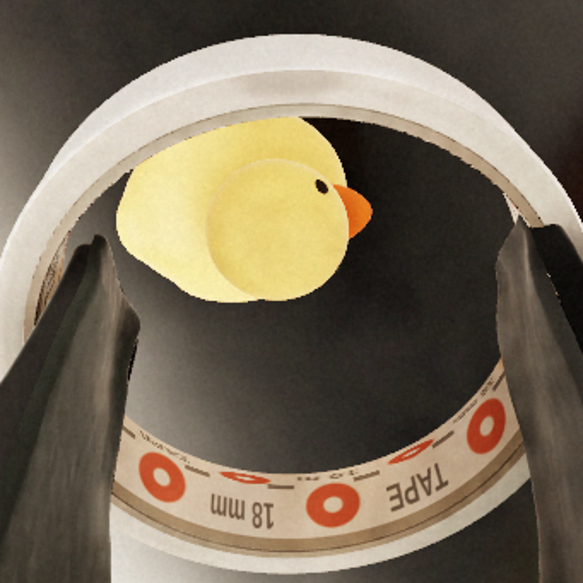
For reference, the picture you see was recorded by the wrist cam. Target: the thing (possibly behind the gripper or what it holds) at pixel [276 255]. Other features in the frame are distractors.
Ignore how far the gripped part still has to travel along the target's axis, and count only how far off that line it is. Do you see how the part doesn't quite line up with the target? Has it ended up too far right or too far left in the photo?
It's ended up too far right.

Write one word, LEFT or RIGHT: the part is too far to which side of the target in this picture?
RIGHT

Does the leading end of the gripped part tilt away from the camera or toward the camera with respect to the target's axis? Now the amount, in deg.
toward, 6°

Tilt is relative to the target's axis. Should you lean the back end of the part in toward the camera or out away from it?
toward

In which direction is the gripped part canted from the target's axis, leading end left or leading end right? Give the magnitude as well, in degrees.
left, 1°

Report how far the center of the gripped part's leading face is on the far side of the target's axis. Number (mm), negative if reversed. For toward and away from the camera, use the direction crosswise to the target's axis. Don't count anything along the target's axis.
2.4

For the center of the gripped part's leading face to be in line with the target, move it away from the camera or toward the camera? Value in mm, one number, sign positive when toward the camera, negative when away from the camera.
2.4

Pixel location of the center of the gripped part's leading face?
(298, 301)

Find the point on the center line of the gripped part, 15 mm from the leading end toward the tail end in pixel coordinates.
(303, 354)

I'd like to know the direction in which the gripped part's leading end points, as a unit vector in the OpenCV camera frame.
[-0.08, -0.45, 0.89]

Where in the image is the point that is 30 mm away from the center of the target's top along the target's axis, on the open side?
(277, 335)

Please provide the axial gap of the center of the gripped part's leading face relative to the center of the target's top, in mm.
14.2 mm

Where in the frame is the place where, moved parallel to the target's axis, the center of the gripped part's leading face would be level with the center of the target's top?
(296, 266)
